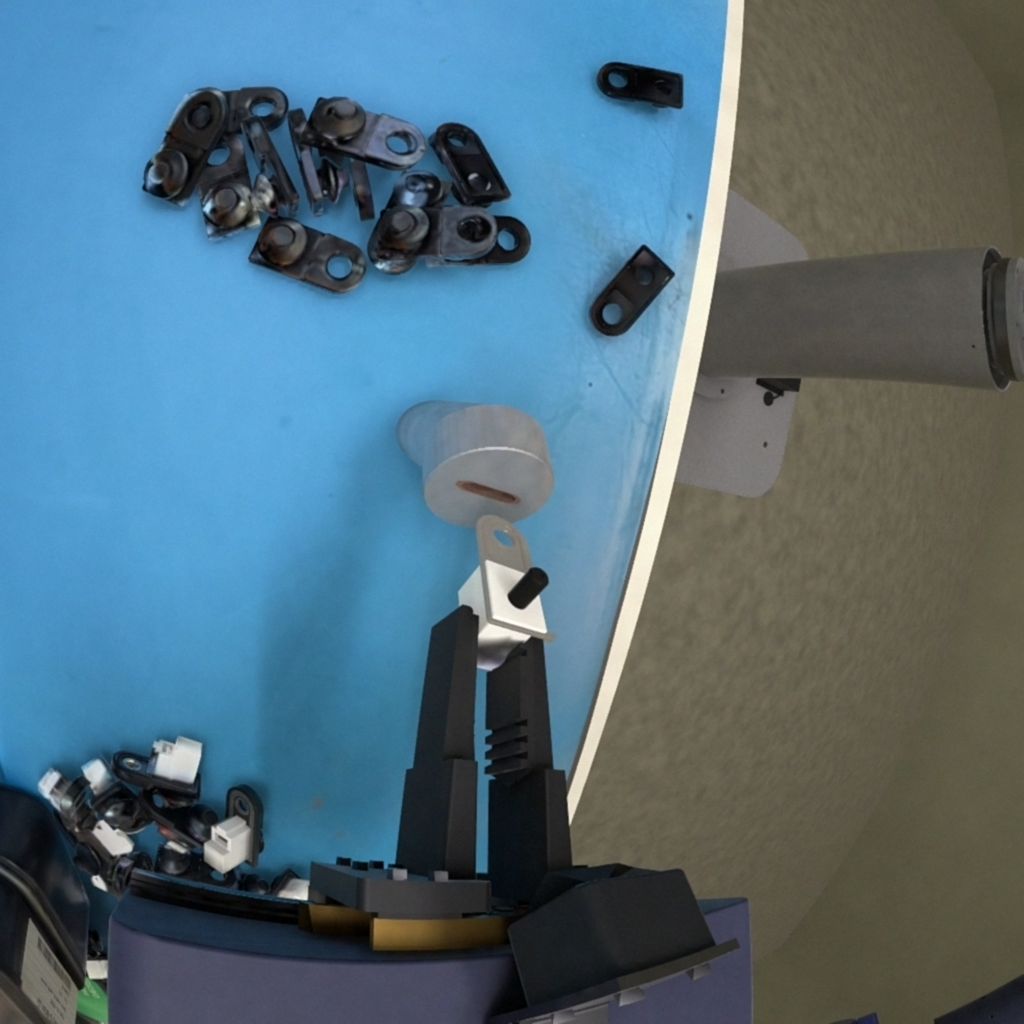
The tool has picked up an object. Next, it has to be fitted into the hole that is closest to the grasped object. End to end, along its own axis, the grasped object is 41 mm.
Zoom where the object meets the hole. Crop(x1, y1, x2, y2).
crop(330, 450, 620, 740)
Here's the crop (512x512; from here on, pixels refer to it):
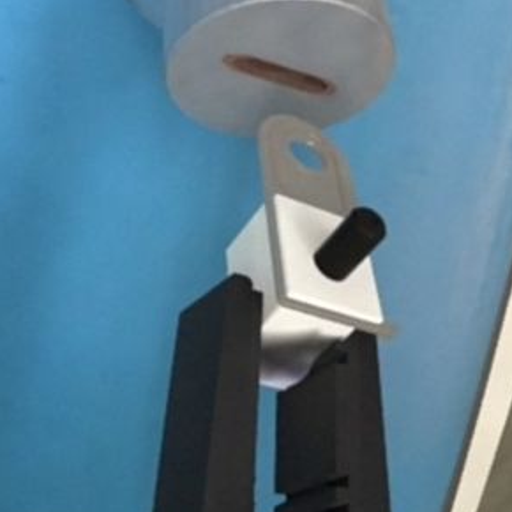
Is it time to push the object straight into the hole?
No. Tilt the object's back end 16° to the far side, pivoting on its leading end. Move the object 2.0 mm left. Then slide it straight in.
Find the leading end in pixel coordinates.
(299, 120)
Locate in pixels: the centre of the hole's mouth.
(281, 75)
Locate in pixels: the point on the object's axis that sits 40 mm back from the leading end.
(331, 314)
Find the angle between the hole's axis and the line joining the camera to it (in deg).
54°
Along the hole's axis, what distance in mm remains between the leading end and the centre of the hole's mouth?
9.7 mm
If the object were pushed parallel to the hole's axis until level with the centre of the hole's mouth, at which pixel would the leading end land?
(293, 73)
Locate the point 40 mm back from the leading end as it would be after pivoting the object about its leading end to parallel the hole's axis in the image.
(329, 351)
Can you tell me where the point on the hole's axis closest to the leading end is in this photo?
(287, 122)
